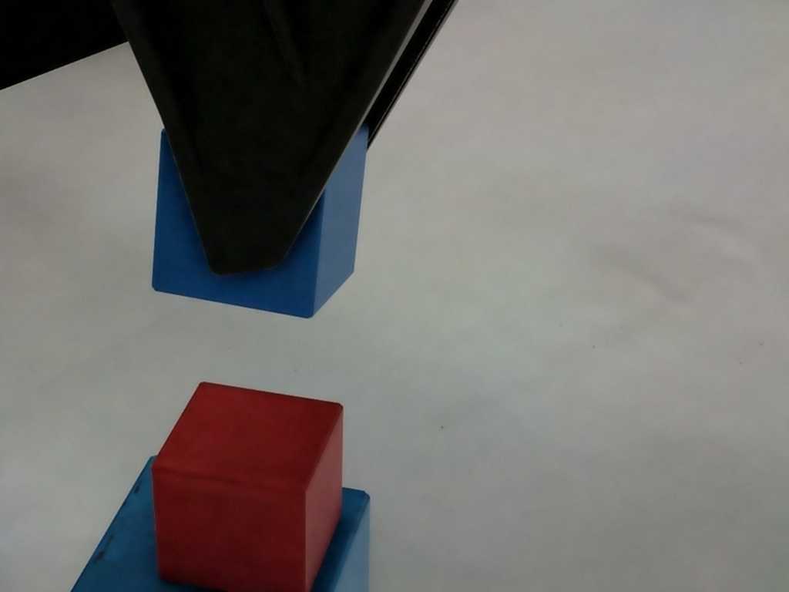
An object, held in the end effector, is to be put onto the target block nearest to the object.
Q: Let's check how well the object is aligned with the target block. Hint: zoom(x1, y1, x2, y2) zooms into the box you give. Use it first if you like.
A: zoom(120, 200, 510, 590)
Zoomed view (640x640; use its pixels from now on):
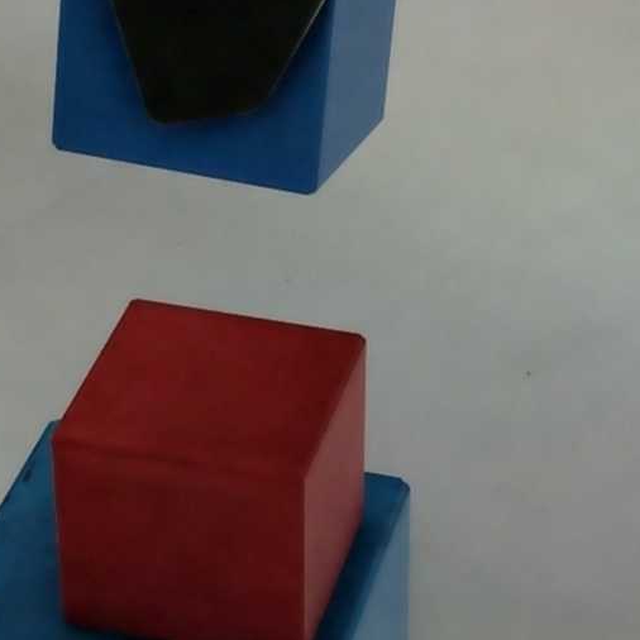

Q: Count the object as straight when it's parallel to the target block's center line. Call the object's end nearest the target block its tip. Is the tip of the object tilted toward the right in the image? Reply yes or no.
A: no

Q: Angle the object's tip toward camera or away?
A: away

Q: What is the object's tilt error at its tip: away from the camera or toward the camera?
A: The tip is off by 13° toward the camera.

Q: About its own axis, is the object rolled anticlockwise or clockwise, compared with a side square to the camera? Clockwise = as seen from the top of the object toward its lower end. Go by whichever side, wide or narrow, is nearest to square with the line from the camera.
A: Clockwise

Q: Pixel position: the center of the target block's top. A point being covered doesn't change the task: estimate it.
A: [212, 382]

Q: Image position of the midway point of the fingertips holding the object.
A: [257, 71]

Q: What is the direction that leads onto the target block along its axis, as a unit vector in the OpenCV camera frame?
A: [-0.03, 0.85, 0.53]

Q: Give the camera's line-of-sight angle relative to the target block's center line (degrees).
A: 53

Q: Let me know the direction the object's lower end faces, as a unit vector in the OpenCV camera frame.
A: [-0.11, 0.94, 0.31]

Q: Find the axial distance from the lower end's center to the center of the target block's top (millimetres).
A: 34
